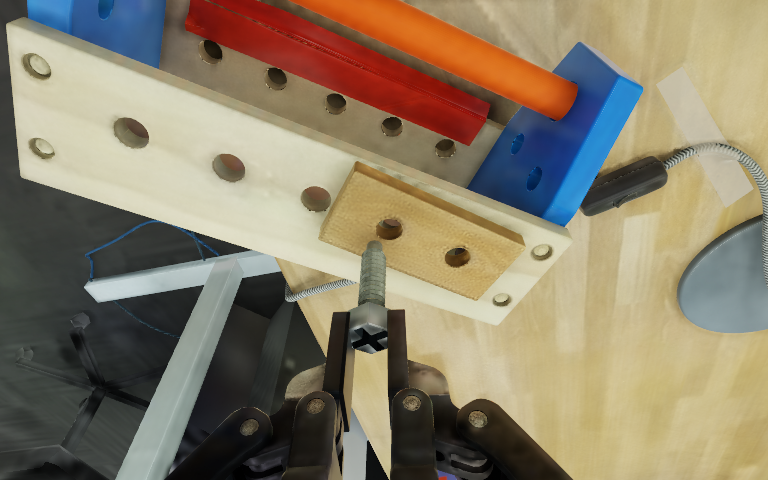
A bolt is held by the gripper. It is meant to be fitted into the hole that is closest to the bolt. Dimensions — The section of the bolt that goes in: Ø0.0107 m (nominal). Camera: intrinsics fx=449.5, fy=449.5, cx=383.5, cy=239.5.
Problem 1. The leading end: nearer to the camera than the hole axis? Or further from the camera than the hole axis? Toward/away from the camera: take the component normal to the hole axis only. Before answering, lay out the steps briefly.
Leading end at [374, 245], hole at [389, 230]
Gap along the axis ≈ 4.5 mm
Pushed straight in, it lands at [374, 239]
Its miss has a component of 9.8 px further from the camera
Scale that way ≈ 1.71 px/mm
Offset = 9.8 / 1.71 = 5.7 mm
Answer: further
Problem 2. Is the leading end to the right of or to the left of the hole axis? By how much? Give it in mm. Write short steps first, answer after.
Leading end at [374, 245], hole at [389, 230]
Gap along the axis ≈ 4.5 mm
Pushed straight in, it lands at [374, 239]
Its miss has a component of 14.3 px to the left
Scale that way ≈ 2.18 px/mm
Offset = 14.3 / 2.18 = 6.6 mm
Answer: left, 6.6 mm
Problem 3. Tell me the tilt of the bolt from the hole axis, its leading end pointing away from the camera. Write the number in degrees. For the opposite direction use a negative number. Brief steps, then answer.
If it were straight, the bolt would be seen about 40° from end-on
It's seen about 43° from end-on
Its back end leans 43 - 40 = 3° further from the camera, so its leading end points nearer to the camera
Answer: -3
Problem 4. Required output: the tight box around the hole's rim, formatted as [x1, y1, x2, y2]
[376, 219, 402, 240]
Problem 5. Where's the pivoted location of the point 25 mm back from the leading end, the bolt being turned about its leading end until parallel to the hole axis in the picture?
[372, 284]
